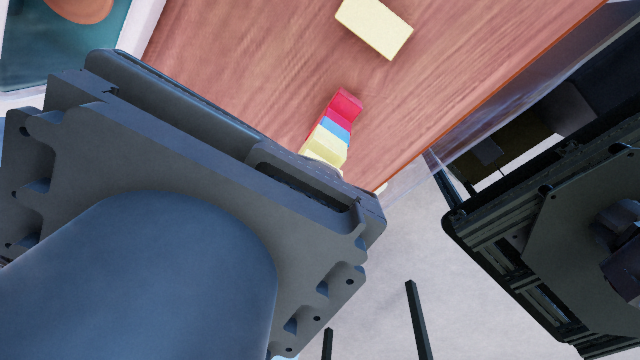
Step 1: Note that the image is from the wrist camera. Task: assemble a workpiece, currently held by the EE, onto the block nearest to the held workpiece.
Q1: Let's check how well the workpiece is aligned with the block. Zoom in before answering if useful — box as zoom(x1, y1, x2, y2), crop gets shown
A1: zoom(260, 110, 370, 220)
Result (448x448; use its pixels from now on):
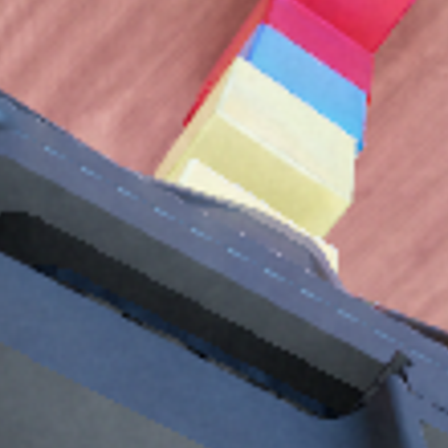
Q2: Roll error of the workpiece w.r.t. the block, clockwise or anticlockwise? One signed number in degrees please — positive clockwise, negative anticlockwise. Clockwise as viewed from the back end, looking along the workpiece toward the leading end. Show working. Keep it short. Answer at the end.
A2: Across its leading end, its midline runs from (145, 223) to (293, 316)
Matched to the block, that would run from (147, 220) to (291, 319)
So it's rolled about 2° anticlockwise
So: -2
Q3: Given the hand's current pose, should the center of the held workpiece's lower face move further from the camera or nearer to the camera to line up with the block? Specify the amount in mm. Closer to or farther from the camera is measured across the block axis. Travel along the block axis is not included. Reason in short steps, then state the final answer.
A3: Leading end at (220, 270), block at (235, 220)
Gap along the axis ≈ 10.6 mm
Pushed straight on, it lands at (228, 242)
Its miss has a component of 23.4 px further from the camera
Scale that way ≈ 5.04 px/mm
Offset = 23.4 / 5.04 = 4.6 mm
So: 4.6 mm nearer
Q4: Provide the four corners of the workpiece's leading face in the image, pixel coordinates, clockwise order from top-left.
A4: (190, 154), (341, 251), (247, 378), (103, 288)
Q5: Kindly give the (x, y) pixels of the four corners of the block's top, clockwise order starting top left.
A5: (215, 105), (356, 202), (254, 324), (121, 237)
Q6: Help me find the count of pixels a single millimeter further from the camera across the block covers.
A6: 5.1
